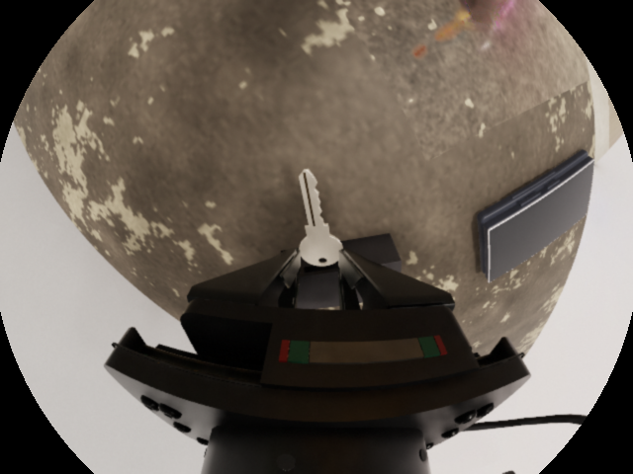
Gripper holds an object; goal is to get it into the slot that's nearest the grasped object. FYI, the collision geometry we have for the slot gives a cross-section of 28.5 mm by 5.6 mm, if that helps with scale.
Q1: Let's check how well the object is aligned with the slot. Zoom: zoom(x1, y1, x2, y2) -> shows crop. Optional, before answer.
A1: zoom(240, 150, 430, 340)
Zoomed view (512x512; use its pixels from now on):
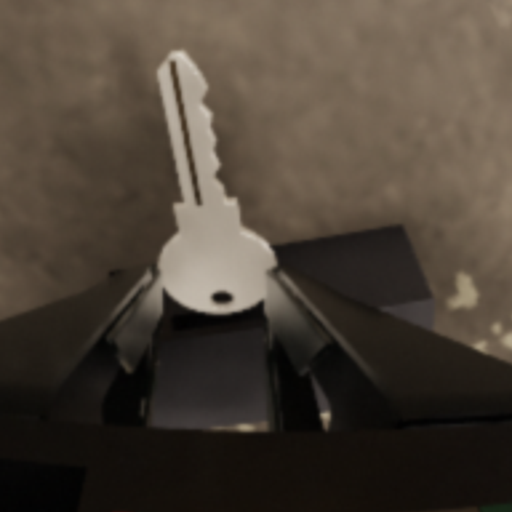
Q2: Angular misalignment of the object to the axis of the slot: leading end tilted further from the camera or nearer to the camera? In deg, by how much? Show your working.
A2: If it were straight, the object would be seen about 47° from end-on
It's seen about 44° from end-on
Its rear end leans 47 - 44 = 3° nearer to the camera, so its leading end points further from the camera
=> Further, 3 degrees
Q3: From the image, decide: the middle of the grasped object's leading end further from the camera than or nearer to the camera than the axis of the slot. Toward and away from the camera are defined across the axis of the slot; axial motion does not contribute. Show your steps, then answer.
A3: Leading end at (225, 311), slot at (227, 315)
Gap along the axis ≈ 8.2 mm
Pushed straight in, it lands at (231, 336)
Its miss has a component of 21.5 px nearer to the camera
Scale that way ≈ 2.92 px/mm
Offset = 21.5 / 2.92 = 7.4 mm
=> Nearer
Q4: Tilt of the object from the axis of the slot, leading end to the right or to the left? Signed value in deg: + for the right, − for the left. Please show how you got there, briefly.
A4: Leading end at (225, 311)
50 mm back along its center line: (186, 112)
If it were straight, that would be at (173, 108)
The difference has a component of 12.4 px to the right
At about 5.7 px/mm, that's 12.4 / 5.7 = 2.2 mm
Its rear end leans asin(2.2 / 50) = 3° that way, so its leading end points to the left
=> -3
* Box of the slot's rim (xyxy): [169, 298, 286, 331]
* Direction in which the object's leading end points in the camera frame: [0.15, 0.77, 0.62]
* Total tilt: 4 degrees
